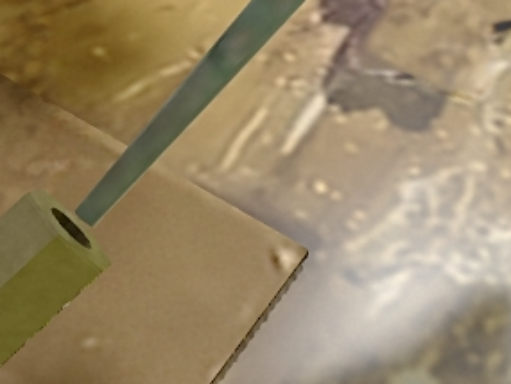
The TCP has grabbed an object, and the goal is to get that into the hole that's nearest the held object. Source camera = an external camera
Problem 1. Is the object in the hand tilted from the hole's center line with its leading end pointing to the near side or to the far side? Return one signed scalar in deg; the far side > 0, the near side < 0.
1
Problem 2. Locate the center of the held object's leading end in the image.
[84, 218]
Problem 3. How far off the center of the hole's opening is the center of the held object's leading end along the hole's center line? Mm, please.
2.5 mm
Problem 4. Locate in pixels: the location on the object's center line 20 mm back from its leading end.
[178, 112]
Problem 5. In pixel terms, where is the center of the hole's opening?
[71, 228]
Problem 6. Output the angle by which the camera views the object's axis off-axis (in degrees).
78
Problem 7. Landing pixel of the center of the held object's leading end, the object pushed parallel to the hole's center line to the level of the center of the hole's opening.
[71, 231]
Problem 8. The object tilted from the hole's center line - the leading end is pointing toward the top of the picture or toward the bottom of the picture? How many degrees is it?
6° down
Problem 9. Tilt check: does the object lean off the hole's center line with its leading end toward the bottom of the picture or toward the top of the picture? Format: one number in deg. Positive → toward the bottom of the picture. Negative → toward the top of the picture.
6
